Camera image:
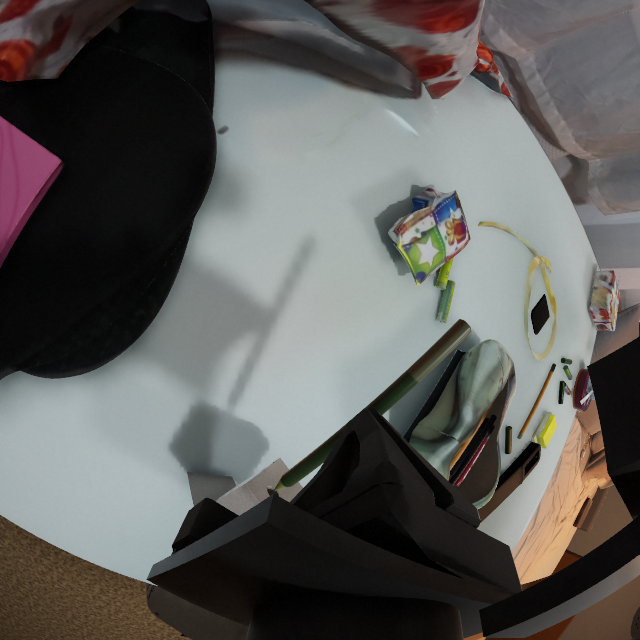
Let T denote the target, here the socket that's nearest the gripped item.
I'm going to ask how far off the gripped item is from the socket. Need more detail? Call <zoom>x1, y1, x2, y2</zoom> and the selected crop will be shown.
<zoom>240, 440, 340, 540</zoom>
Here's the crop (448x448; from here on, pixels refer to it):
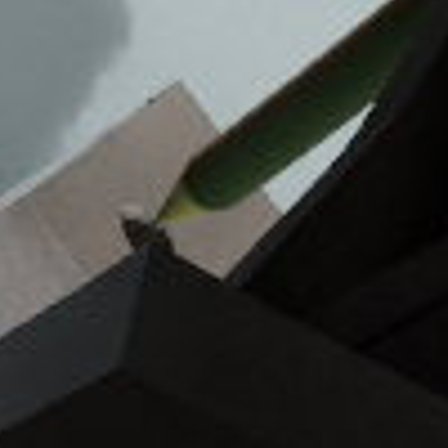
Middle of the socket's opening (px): (148, 237)
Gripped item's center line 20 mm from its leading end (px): (256, 148)
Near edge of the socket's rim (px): (131, 247)
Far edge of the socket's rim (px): (164, 227)
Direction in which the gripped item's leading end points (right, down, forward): [-0.69, 0.70, 0.19]
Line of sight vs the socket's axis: 60°
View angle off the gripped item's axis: 53°
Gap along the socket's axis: 1.8 mm
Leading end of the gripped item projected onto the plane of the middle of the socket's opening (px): (145, 230)

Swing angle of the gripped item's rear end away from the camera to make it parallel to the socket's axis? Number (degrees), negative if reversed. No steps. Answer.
7

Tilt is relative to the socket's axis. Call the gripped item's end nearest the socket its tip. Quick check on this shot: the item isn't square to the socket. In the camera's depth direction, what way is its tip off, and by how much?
Away from the camera, 7°

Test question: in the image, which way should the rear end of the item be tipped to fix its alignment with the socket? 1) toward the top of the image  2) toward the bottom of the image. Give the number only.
2
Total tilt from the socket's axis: 8°
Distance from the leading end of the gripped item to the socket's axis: 1.1 mm
